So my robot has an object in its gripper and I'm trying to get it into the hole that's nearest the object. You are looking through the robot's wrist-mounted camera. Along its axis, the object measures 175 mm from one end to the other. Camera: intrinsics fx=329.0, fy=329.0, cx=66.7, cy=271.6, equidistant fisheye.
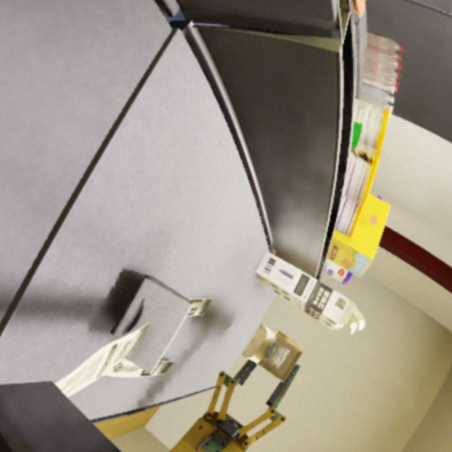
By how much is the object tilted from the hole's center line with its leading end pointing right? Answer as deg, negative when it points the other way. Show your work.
Leading end at (142, 337)
50 mm back along its center line: (119, 354)
If it were straight, that would be at (128, 350)
The difference has a component of 9.2 px left
At about 1.73 px/mm, that's 9.2 / 1.73 = 5.3 mm
Its back end leans asin(5.3 / 50) = 6° that way, so its leading end points right
Answer: +6
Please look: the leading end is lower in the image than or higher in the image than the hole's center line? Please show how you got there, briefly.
Leading end at (142, 337), hole at (135, 318)
Gap along the axis ≈ 7.9 mm
Pushed straight in, it lands at (144, 335)
Its miss has a component of 17.2 px down in the image
Scale that way ≈ 1.36 px/mm
Offset = 17.2 / 1.36 = 12.6 mm
Answer: Lower
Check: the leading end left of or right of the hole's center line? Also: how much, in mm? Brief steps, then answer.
Leading end at (142, 337), hole at (135, 318)
Gap along the axis ≈ 7.9 mm
Pushed straight in, it lands at (144, 335)
Its miss has a component of 8.7 px right
Scale that way ≈ 1.34 px/mm
Offset = 8.7 / 1.34 = 6.5 mm
Answer: 6.5 mm right
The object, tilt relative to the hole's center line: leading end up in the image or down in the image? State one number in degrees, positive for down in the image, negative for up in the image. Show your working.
Leading end at (142, 337)
50 mm back along its center line: (119, 354)
If it were straight, that would be at (128, 350)
The difference has a component of 4.9 px down in the image
At about 1.73 px/mm, that's 4.9 / 1.73 = 2.8 mm
Its back end leans asin(2.8 / 50) = 3° that way, so its leading end points up in the image
Answer: -3
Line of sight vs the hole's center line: 11°
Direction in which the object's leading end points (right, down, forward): [0.47, -0.01, 0.88]
